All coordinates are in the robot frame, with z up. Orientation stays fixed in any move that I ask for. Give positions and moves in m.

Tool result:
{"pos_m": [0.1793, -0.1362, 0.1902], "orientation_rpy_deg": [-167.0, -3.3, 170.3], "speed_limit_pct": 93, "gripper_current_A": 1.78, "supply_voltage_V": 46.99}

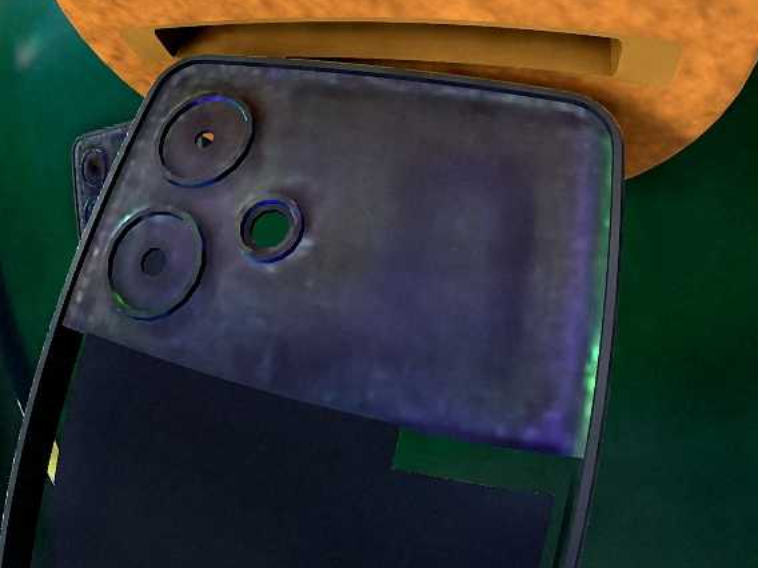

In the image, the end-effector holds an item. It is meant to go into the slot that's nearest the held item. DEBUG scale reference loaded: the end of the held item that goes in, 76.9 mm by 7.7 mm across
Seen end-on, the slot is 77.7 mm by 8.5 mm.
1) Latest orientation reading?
[-167.0, -3.3, 170.3]
